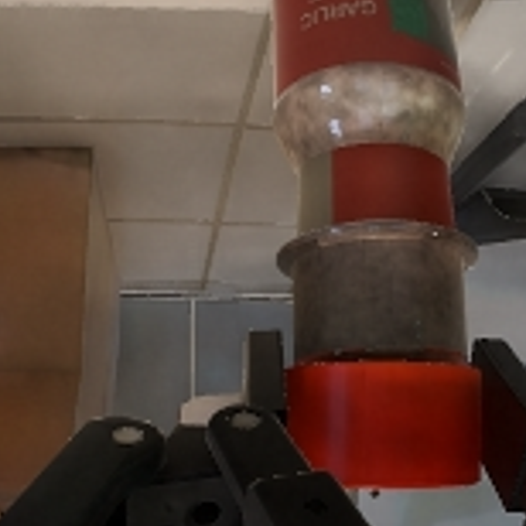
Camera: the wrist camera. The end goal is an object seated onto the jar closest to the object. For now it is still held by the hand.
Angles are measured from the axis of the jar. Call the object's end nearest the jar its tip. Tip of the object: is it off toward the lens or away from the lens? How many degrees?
Toward the lens, 4°

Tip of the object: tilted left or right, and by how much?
Right by 2°

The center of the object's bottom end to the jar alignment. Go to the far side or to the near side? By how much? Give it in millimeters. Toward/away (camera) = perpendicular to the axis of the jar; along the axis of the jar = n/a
Can't tell exactly from this view: somewhere between 13.0 mm to the near side and 5.0 mm to the far side. A closer look or another angle would help.

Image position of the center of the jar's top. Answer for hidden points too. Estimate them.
(381, 364)

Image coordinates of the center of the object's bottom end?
(379, 371)

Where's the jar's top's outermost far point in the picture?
(381, 377)

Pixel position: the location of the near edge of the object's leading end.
(379, 361)

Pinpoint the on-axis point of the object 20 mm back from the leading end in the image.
(379, 467)

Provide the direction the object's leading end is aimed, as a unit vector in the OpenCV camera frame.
[0.02, -0.99, 0.12]

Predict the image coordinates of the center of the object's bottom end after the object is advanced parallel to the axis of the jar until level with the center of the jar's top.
(379, 362)

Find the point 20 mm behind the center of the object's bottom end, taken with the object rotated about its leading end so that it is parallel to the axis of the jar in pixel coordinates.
(382, 466)

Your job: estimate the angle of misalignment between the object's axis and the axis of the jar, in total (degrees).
4°
